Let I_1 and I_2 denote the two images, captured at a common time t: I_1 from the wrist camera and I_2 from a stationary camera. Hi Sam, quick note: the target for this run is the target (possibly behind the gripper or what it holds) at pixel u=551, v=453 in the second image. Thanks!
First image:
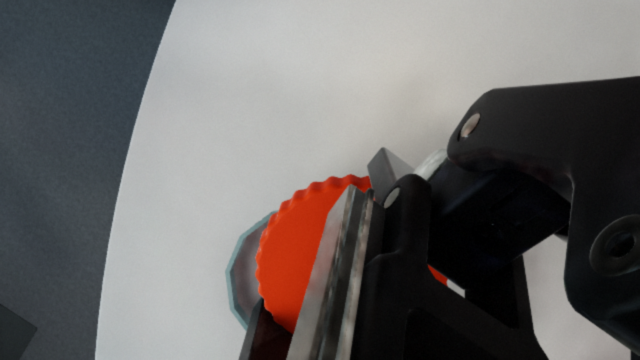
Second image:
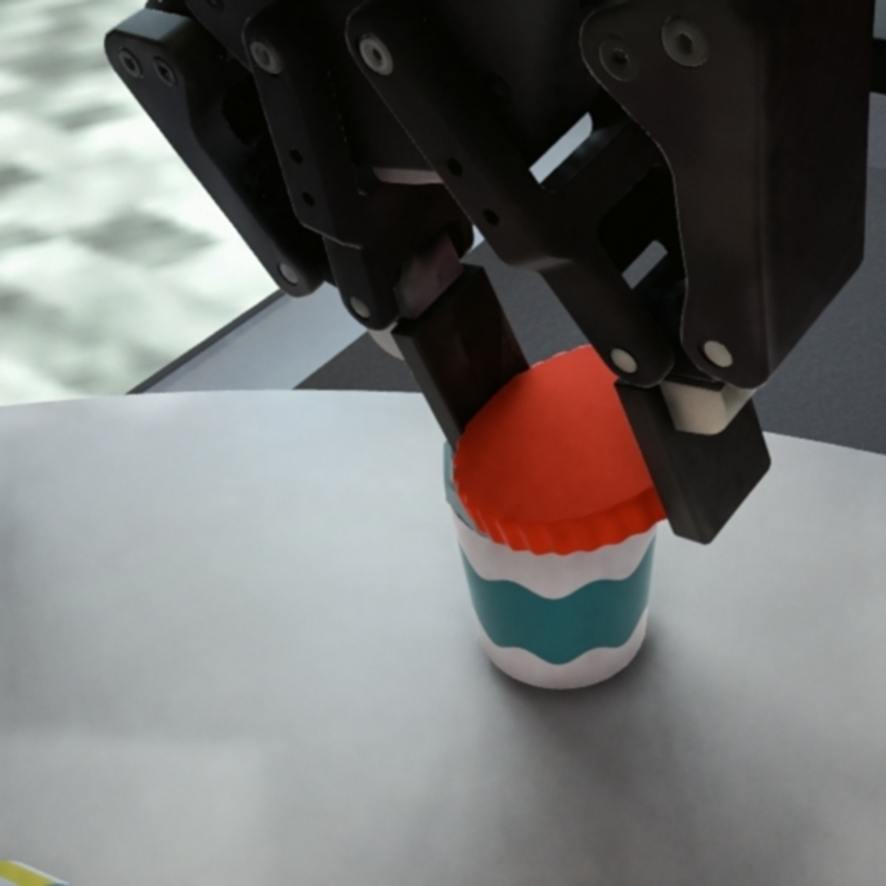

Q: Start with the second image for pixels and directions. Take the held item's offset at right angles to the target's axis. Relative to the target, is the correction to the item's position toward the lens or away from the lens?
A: Away from the lens
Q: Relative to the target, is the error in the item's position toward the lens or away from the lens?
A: Toward the lens
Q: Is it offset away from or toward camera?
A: Toward
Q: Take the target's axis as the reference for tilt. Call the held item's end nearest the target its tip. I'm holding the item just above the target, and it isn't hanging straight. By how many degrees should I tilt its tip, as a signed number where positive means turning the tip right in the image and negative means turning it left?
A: -17°
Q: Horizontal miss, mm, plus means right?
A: 8.0 mm
